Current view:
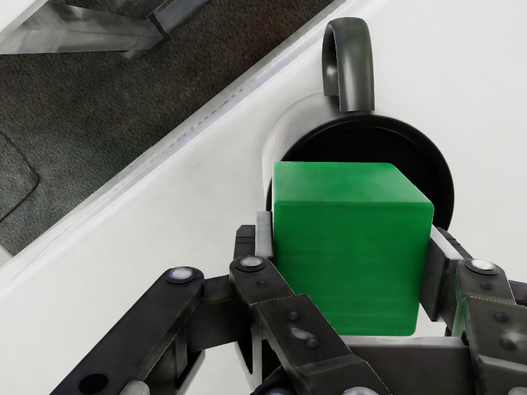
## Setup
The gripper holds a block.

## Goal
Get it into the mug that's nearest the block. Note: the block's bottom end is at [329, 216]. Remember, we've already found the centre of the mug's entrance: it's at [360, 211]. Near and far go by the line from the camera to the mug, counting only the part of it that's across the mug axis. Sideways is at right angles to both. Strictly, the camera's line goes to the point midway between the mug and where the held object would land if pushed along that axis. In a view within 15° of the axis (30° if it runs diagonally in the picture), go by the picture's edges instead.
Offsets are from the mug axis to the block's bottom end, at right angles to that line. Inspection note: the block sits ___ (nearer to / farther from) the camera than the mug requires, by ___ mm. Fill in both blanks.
Nearer to, 9.3 mm
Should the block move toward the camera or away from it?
away
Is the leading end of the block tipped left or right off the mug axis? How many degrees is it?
0.7 deg right
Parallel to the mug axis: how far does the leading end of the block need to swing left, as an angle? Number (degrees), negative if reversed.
0.7
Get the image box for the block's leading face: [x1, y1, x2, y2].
[270, 160, 393, 268]
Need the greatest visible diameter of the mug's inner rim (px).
174
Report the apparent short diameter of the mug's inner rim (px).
155
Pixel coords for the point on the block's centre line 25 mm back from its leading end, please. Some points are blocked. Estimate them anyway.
[337, 241]
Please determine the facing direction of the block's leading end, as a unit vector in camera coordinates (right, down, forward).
[0.01, -0.34, 0.94]
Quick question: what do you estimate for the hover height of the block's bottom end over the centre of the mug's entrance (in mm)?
11.5
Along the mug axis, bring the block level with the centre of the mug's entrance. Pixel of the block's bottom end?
[325, 207]
